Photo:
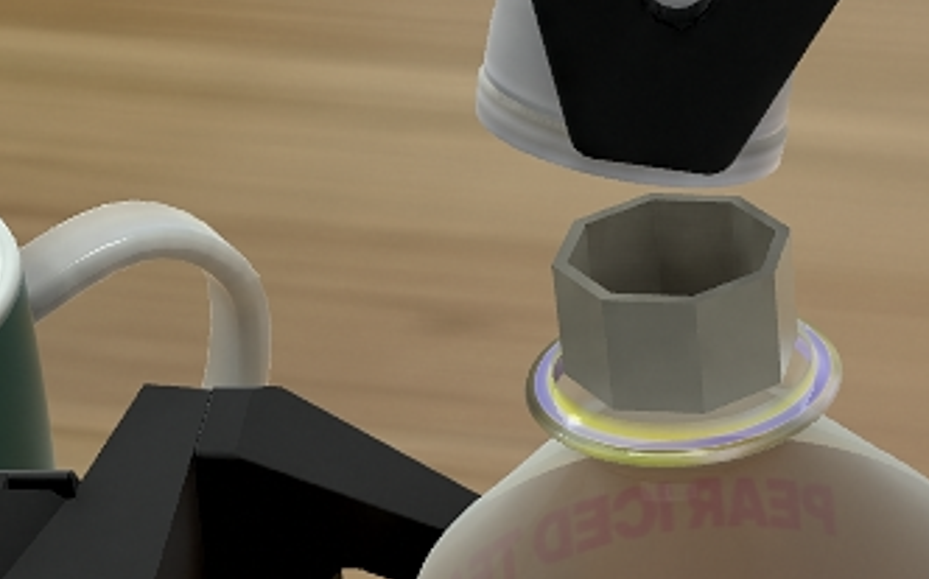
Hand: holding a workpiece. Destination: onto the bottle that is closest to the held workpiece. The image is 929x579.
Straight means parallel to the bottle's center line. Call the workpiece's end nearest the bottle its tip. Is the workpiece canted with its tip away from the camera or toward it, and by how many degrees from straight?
Tip toward the camera, 8°

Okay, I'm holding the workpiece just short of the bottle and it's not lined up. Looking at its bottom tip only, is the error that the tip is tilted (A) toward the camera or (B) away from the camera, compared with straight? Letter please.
A

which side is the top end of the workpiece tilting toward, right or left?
right

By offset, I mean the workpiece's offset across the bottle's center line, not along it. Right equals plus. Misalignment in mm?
-3.2 mm
